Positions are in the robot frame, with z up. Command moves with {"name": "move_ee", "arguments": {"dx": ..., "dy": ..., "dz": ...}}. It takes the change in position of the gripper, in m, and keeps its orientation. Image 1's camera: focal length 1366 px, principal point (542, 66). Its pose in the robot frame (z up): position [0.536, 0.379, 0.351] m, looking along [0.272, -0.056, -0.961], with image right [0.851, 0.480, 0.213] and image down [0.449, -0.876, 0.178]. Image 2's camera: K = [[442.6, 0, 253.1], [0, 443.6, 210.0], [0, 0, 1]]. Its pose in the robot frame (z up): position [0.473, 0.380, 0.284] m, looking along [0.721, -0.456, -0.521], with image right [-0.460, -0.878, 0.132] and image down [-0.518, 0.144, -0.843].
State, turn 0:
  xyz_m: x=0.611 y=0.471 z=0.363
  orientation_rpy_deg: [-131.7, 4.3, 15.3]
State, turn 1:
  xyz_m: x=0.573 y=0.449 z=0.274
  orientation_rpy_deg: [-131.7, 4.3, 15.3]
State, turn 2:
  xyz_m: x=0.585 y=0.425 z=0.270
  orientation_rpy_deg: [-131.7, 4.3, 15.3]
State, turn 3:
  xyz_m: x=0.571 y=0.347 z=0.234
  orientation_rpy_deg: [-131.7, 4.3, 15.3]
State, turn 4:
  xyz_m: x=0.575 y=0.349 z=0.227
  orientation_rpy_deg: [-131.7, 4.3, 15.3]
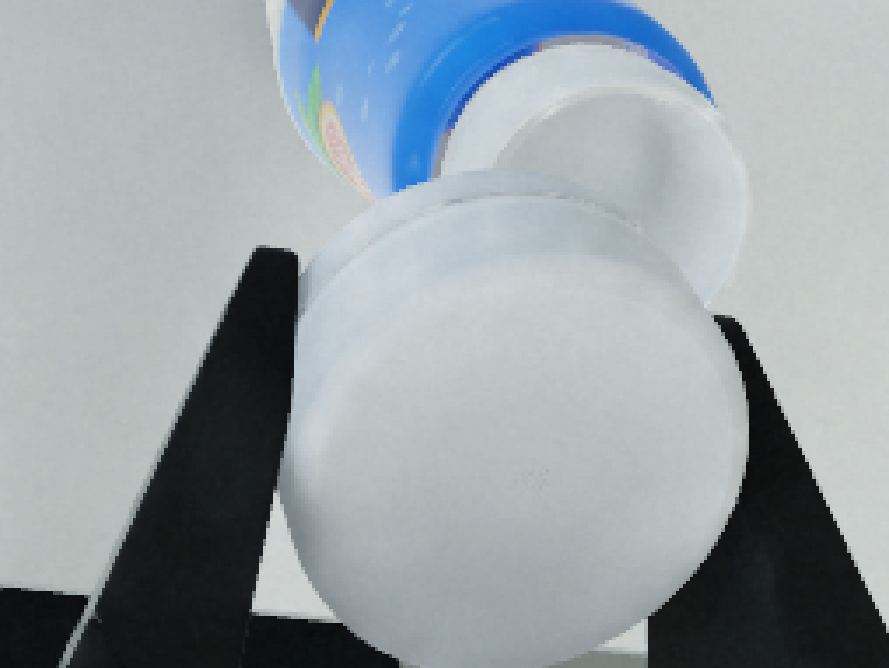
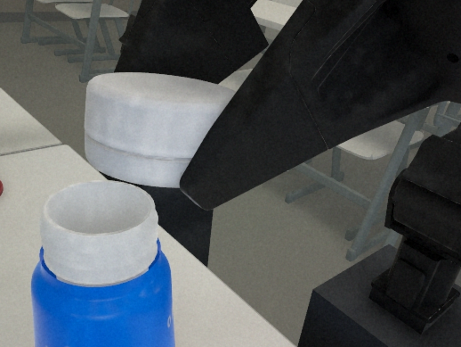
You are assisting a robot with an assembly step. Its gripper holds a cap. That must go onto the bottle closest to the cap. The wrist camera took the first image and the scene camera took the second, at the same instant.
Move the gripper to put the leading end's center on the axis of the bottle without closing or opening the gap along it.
{"name": "move_ee", "arguments": {"dx": 0.013, "dy": 0.015, "dz": 0.000}}

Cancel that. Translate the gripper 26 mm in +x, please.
{"name": "move_ee", "arguments": {"dx": 0.026, "dy": 0.000, "dz": 0.000}}

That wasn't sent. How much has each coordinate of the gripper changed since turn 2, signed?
x=-0.010 y=-0.076 z=-0.043

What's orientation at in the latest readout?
[-131.7, 4.3, 15.3]
